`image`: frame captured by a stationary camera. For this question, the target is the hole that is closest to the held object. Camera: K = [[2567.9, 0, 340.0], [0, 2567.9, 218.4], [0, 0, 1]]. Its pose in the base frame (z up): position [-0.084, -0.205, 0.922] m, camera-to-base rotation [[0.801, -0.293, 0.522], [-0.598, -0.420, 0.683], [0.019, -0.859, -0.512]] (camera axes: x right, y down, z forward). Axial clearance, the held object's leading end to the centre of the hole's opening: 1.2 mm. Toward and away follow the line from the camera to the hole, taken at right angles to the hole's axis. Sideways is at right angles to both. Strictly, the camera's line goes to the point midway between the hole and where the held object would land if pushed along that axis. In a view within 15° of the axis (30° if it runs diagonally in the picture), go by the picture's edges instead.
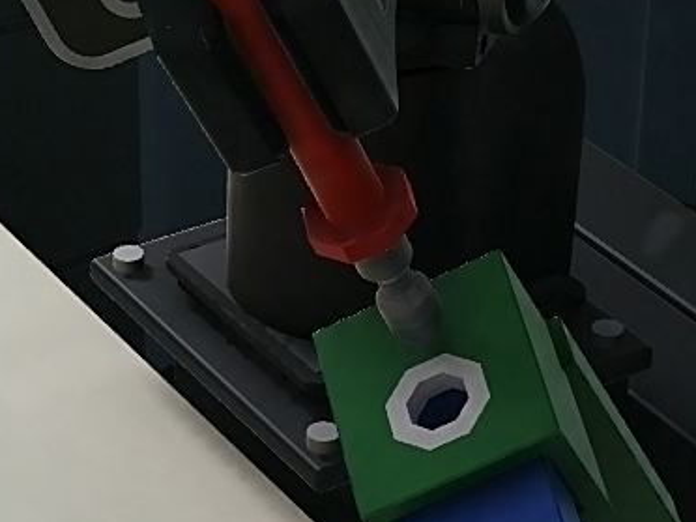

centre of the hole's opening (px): [437, 401]
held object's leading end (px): [426, 337]
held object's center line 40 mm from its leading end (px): [285, 72]
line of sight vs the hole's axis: 40°
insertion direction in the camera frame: [0.41, 0.58, 0.71]
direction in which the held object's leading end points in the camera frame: [0.36, 0.66, 0.66]
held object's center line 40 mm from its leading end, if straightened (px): [265, 107]
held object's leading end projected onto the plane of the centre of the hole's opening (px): [431, 343]
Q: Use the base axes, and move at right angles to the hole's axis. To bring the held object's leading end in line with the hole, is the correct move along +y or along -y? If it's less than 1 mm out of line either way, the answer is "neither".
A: -y
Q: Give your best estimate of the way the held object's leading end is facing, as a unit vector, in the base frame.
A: [0.44, -0.05, -0.90]
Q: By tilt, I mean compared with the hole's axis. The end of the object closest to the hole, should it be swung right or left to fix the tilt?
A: It should be swung right.
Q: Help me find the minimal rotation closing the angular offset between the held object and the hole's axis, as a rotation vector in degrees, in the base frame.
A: [2, -6, 1]
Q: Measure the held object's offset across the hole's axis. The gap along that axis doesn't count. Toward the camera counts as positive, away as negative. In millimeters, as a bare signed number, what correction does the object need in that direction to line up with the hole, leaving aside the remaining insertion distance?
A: 7
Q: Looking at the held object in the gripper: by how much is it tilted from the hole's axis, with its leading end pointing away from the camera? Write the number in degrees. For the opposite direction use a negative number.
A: -4
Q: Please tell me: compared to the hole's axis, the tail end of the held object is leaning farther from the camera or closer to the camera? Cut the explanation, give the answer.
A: farther
